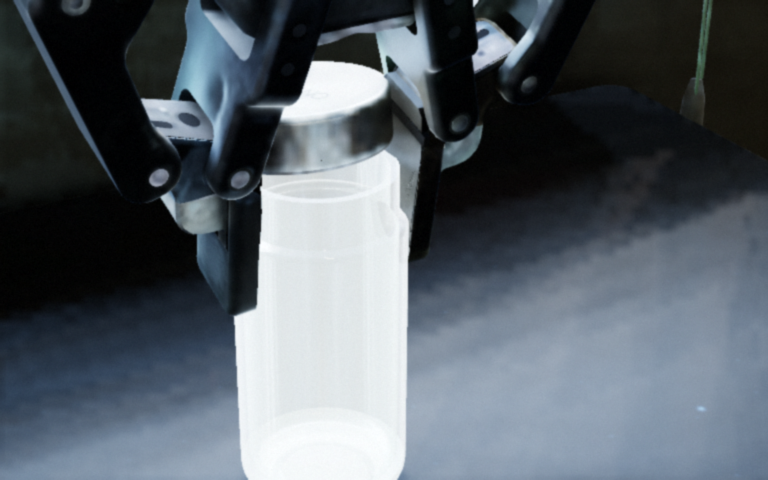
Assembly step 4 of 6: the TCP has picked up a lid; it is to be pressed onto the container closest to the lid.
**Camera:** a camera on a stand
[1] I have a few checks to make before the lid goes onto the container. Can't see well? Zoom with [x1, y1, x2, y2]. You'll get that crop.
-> [120, 0, 440, 320]
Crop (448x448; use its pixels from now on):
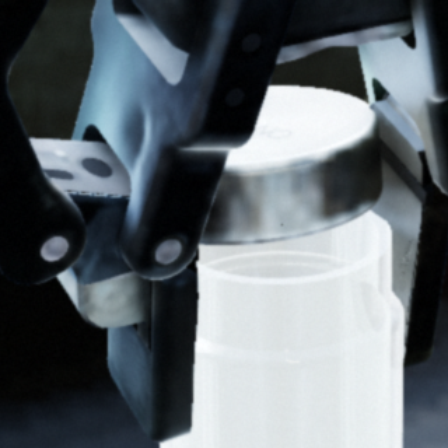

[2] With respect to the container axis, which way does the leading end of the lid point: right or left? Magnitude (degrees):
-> 4° right

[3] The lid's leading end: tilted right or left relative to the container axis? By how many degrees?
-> 4° right

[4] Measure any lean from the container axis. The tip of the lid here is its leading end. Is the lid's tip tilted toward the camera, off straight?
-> Yes.

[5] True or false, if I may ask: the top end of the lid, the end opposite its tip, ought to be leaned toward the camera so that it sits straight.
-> True

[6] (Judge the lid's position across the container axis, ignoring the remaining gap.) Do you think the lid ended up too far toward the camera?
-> No

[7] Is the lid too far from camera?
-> Yes
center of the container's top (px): (278, 233)
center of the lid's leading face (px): (253, 199)
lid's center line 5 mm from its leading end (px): (250, 171)
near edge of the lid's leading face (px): (252, 245)
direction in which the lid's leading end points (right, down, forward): [0.06, 0.92, 0.40]
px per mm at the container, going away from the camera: 2.5
